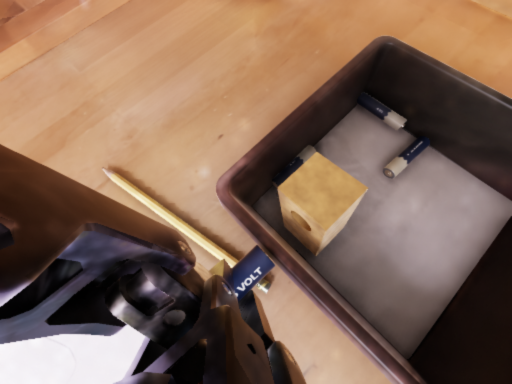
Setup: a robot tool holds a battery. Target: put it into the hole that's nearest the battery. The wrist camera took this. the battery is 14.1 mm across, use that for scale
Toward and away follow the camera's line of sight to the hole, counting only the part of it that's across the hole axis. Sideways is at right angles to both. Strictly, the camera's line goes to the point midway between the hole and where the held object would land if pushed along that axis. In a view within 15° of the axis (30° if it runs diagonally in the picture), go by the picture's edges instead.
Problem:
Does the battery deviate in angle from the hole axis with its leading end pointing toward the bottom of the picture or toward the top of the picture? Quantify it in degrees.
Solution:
Down, 1°

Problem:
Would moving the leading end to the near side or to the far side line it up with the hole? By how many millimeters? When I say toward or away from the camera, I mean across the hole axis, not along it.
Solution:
Unclear from this view: probably between 7 mm to the near side and 3 mm to the far side. I'd look again from closer, or from another side.

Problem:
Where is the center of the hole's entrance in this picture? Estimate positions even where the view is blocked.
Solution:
(300, 220)

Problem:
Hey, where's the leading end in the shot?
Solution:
(266, 254)

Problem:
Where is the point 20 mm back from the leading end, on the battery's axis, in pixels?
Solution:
(236, 282)

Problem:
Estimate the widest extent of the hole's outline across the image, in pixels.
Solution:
28 px

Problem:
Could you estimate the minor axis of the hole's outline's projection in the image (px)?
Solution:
7 px

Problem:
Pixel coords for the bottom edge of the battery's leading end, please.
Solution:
(275, 265)

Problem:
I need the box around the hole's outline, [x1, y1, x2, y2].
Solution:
[290, 210, 311, 231]

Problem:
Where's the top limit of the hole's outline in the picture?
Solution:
(290, 210)

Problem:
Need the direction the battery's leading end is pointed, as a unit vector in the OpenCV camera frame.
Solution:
[0.74, -0.66, 0.14]

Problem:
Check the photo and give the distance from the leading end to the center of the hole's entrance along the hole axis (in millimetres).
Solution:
26 mm

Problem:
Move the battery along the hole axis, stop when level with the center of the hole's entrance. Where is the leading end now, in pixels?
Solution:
(301, 220)
